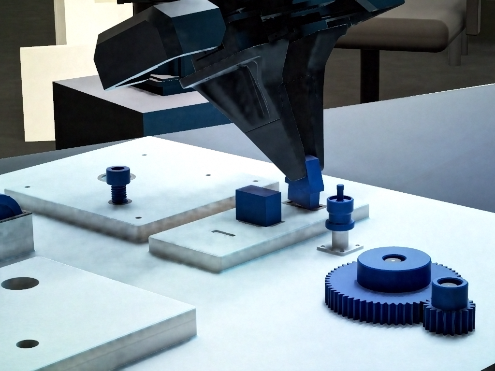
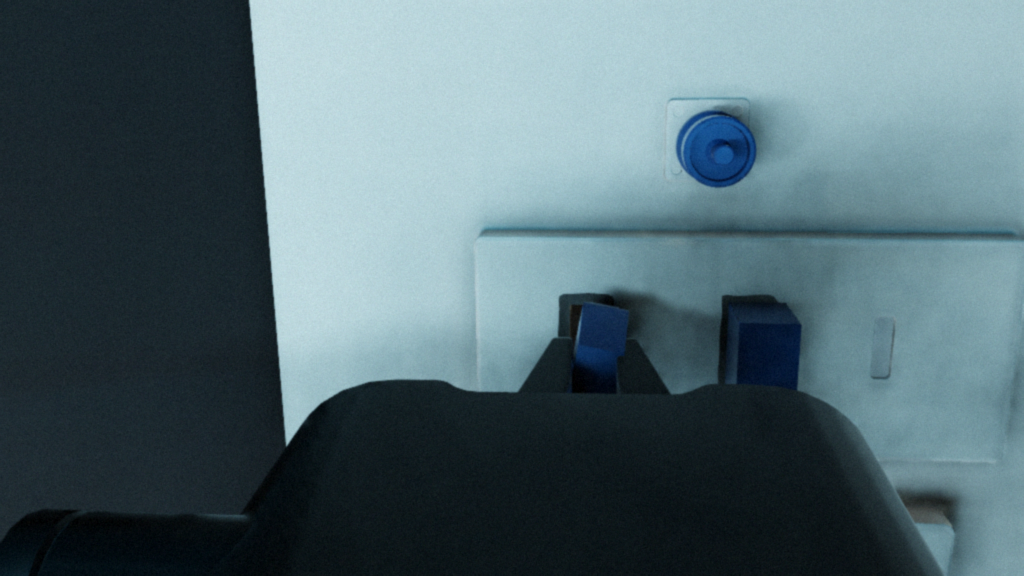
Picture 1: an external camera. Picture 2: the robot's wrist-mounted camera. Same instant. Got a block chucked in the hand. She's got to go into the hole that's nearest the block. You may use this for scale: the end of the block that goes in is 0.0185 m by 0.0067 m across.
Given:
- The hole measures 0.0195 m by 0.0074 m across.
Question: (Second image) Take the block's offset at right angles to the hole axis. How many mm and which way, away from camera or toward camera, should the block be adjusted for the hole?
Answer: 1.1 mm away from the camera.
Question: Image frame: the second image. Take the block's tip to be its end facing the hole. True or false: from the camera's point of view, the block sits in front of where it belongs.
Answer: True
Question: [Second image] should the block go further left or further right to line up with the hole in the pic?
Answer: further left
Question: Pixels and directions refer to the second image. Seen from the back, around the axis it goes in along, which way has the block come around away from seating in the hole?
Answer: Clockwise
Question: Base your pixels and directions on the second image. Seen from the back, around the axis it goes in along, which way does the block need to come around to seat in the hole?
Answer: Counterclockwise
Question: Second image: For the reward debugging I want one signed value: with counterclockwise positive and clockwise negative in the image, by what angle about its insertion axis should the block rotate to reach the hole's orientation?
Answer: 11°
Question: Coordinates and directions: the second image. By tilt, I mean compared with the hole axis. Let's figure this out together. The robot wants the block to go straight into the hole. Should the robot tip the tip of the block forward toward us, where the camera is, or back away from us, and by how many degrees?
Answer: Forward toward us, 5 degrees.
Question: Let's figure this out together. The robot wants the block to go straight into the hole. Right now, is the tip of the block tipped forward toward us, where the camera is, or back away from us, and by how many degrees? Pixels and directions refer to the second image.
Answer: Back away from us, 5 degrees.
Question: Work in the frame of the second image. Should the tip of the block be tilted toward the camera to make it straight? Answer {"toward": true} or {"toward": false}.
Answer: {"toward": true}
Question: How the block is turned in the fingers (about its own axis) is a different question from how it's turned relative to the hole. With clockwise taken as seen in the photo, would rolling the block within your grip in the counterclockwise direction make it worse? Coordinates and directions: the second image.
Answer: No
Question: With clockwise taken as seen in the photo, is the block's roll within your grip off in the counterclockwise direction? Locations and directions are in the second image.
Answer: No
